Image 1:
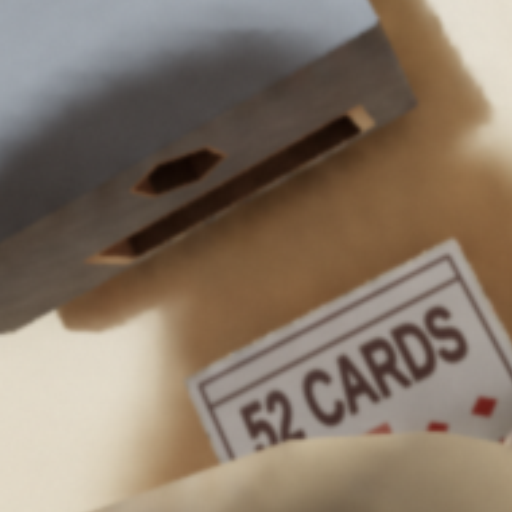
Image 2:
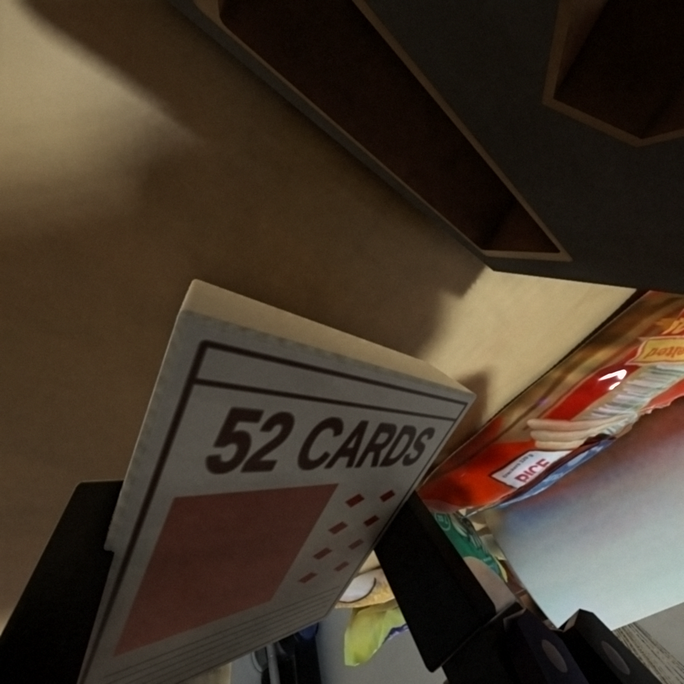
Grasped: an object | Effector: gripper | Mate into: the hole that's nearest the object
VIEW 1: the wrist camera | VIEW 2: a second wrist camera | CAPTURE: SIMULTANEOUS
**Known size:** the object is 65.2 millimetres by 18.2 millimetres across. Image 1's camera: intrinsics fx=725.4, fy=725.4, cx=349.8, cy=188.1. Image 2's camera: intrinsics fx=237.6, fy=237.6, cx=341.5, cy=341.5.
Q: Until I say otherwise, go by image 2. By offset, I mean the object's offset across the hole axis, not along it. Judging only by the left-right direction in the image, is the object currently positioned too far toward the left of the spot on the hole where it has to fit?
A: No
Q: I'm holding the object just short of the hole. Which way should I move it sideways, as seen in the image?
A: Left.
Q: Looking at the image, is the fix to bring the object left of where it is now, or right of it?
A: The fix is to bring it left.
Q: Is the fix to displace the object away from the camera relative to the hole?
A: No
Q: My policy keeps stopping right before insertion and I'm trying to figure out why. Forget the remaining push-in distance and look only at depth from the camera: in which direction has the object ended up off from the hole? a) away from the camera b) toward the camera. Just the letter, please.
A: a
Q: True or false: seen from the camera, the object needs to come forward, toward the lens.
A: True
